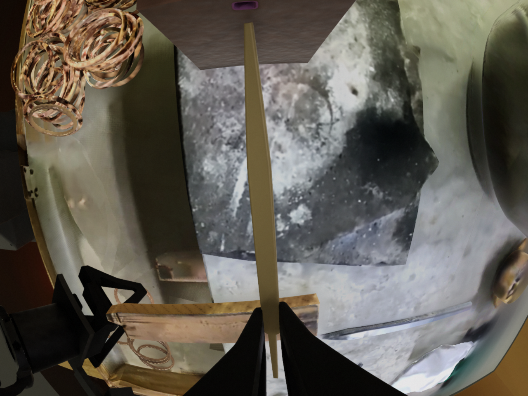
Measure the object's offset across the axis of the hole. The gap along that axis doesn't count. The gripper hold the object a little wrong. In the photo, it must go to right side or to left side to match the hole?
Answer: Left side
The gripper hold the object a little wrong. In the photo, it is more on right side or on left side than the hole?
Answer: Right side
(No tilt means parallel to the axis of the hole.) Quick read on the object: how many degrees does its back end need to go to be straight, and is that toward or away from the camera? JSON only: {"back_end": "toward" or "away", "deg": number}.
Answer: {"back_end": "toward", "deg": 8}
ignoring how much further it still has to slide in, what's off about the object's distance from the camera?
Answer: it's too far
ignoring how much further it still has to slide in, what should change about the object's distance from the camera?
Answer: make it closer
